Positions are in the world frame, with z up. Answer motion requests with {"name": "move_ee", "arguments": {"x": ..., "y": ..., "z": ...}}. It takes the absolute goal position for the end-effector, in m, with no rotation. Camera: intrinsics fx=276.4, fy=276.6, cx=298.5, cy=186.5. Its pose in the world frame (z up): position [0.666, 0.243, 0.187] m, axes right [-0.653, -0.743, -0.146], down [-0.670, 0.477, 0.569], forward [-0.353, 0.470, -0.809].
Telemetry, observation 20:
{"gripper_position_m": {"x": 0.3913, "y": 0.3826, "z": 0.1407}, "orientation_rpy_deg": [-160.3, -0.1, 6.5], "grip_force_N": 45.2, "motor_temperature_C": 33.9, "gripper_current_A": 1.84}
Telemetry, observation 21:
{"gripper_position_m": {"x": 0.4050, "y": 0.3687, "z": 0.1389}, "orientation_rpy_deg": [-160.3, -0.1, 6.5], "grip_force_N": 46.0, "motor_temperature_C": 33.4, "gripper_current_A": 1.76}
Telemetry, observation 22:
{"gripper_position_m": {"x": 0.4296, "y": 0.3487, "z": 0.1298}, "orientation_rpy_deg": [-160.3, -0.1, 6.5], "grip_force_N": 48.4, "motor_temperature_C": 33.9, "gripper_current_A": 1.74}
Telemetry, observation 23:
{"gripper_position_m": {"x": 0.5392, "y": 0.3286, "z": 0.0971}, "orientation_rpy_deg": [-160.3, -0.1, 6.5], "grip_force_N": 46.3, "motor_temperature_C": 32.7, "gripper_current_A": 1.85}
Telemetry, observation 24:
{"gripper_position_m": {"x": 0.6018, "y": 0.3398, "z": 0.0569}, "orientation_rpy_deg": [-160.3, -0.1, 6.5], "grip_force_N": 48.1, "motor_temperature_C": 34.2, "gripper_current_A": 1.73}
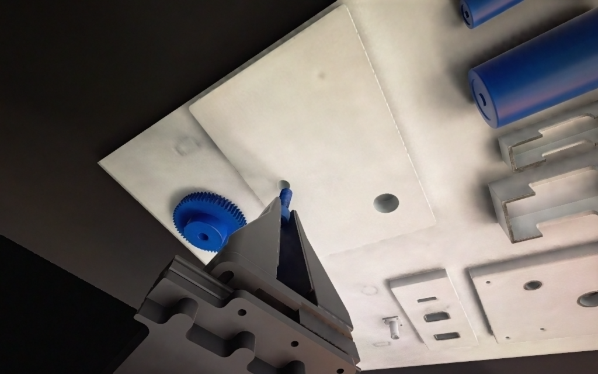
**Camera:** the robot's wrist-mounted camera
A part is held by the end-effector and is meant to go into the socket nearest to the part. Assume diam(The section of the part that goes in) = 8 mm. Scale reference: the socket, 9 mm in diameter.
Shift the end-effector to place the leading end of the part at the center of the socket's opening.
{"name": "move_ee", "arguments": {"x": 0.6045, "y": 0.3422, "z": 0.0495}}
